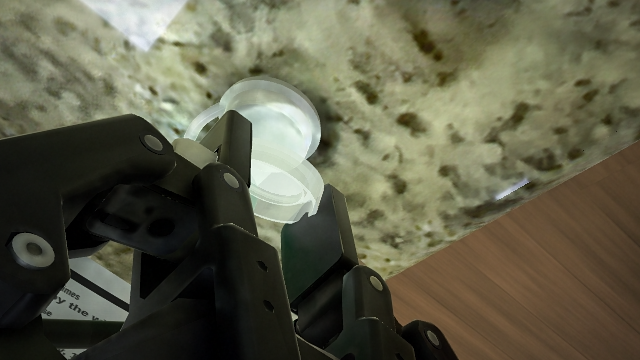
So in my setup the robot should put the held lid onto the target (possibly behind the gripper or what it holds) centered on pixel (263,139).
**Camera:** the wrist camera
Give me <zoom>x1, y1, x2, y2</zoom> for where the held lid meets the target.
<zoom>170, 60, 390, 280</zoom>
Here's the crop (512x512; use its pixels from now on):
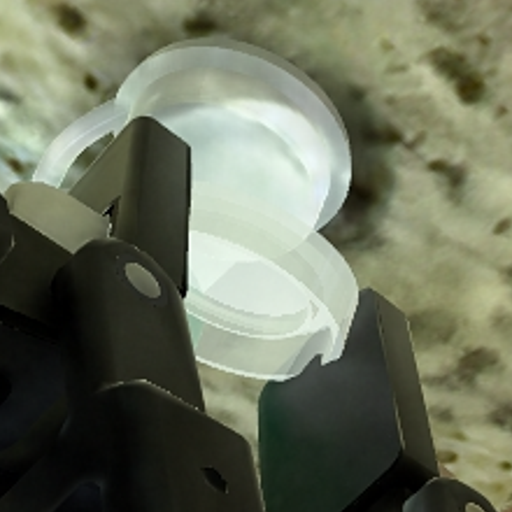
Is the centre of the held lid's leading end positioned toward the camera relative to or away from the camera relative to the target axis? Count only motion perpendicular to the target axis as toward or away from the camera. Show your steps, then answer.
Leading end at [238, 259], target at [216, 185]
Gap along the axis ≈ 9.8 mm
Pushed straight on, it lands at [256, 210]
Its miss has a component of 8.6 px away from the camera
Scale that way ≈ 5.97 px/mm
Offset = 8.6 / 5.97 = 1.4 mm
Final answer: away
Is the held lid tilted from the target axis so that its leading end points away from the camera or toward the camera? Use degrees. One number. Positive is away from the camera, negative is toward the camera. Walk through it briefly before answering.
If it were straight, the held lid would be seen about 43° from end-on
It's seen about 62° from end-on
Its rear end leans 62 - 43 = 19° away from the camera, so its leading end points toward the camera
Final answer: -19
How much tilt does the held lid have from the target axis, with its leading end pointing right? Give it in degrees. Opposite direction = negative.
4
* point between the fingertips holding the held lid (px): [226, 266]
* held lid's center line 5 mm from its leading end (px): [223, 292]
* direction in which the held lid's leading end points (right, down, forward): [0.33, -0.80, 0.49]
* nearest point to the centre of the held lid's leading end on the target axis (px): [196, 234]
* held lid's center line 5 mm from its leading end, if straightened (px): [228, 286]
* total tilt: 19 deg
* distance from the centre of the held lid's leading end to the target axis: 6.0 mm
